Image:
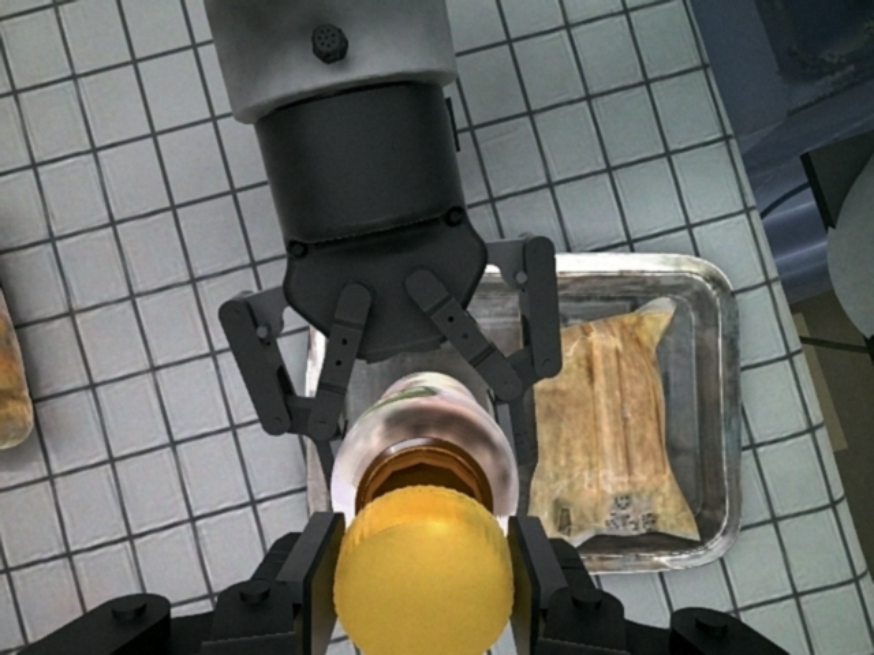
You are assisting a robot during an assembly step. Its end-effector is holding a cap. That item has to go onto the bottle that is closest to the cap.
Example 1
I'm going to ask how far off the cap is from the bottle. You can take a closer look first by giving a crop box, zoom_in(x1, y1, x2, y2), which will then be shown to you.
zoom_in(210, 345, 520, 655)
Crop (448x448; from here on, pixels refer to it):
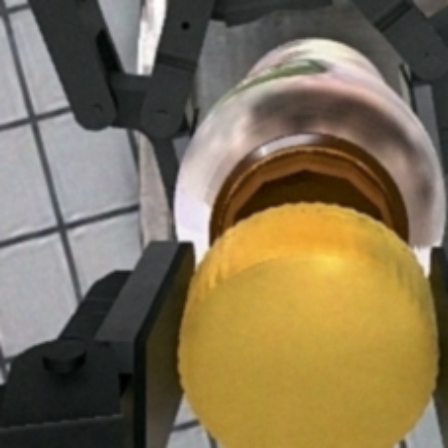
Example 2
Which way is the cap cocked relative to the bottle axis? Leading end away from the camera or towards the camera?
towards
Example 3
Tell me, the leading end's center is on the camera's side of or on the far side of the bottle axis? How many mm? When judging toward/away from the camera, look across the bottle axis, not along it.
far side, 3.2 mm
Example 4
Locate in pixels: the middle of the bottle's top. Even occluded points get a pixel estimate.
[308, 254]
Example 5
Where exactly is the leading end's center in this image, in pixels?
[310, 314]
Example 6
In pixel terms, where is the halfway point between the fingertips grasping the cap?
[310, 316]
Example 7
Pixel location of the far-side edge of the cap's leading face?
[307, 420]
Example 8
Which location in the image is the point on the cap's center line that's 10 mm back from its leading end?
[308, 353]
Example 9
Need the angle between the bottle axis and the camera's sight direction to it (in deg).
15°
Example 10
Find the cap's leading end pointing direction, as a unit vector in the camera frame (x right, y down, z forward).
[0.00, -0.24, 0.97]
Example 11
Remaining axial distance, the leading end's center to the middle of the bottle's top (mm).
Can't tell exactly when looking along the axis: about 14 to 33 mm. A look from the side would help.
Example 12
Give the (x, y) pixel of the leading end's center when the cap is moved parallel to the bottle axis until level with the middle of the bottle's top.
[311, 272]
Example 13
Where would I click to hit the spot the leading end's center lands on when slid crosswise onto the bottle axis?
[306, 293]
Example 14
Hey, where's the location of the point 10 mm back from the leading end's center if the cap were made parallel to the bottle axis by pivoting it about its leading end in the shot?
[309, 336]
